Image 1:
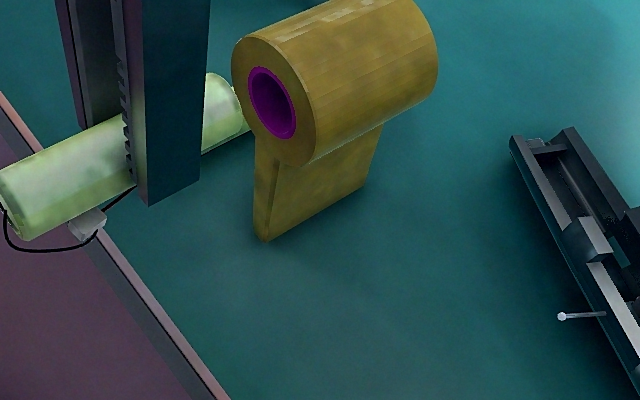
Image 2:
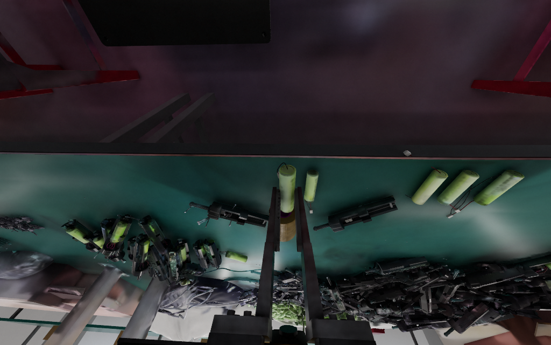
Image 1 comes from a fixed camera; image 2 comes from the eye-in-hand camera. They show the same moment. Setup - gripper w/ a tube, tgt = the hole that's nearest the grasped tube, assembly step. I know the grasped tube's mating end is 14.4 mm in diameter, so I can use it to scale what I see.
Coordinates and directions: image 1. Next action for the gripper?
Move the tube 4.8 mm toward the bottom of the picture and 1.0 mm further from the camera. Then slide it straight in.
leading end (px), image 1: (226, 100)
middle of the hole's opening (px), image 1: (271, 103)
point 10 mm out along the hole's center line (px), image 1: (236, 120)
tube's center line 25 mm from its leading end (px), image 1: (128, 149)
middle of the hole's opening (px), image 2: (283, 210)
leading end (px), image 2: (286, 207)
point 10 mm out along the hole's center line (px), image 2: (283, 205)
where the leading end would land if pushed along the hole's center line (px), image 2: (286, 213)
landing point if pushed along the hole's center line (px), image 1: (264, 83)
